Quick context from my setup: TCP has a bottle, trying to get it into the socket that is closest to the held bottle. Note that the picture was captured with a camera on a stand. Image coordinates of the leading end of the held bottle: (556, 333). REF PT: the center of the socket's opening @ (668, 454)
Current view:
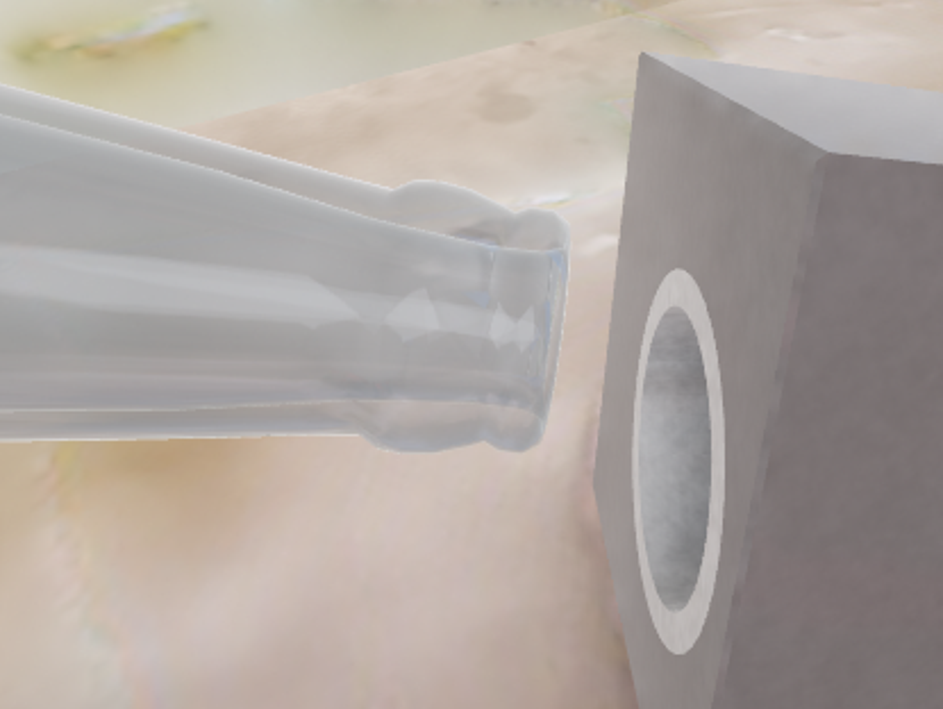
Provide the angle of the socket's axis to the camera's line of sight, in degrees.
76
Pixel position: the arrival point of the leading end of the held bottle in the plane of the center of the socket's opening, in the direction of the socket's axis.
(674, 337)
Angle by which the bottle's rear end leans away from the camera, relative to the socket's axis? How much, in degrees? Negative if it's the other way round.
2
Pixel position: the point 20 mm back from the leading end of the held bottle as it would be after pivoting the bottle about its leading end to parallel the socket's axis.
(363, 326)
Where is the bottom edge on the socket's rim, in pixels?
(666, 608)
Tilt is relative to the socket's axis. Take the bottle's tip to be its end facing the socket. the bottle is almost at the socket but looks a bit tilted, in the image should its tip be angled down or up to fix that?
its tip should be angled up.
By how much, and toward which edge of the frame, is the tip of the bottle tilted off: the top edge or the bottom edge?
5° toward the bottom edge
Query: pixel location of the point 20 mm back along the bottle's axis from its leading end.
(365, 309)
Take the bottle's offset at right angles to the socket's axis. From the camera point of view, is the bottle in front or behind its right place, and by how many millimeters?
In front, 2.0 mm
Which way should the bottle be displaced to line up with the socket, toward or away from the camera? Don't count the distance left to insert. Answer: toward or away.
away
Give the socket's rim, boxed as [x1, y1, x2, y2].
[638, 306, 711, 612]
